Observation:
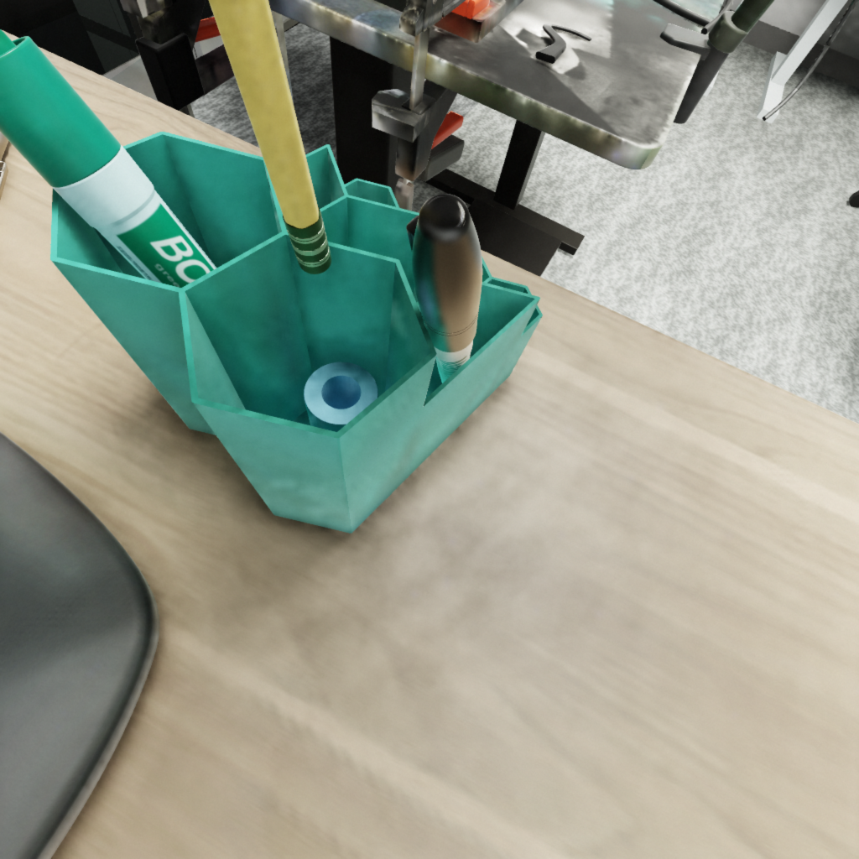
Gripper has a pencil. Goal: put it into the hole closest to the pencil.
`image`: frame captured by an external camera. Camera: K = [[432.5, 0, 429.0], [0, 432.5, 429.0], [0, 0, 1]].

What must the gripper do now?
Tilt the pencil's upper end 6 deg right and 8 deg farther from the camera, pivoting on its bottom. Shift the pencil 0.0030 m right and 0.0074 m closer to the camera. Then guide it straight in.
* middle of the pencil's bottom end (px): (315, 261)
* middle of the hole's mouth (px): (341, 392)
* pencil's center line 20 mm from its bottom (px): (295, 193)
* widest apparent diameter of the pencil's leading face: 34 px
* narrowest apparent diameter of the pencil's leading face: 28 px
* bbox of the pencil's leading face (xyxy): [298, 247, 332, 275]
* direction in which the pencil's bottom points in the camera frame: [-0.06, 0.29, 0.95]
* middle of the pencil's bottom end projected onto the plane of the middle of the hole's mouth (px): (330, 374)
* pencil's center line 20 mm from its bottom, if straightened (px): (304, 182)
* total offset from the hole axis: 0.0080 m
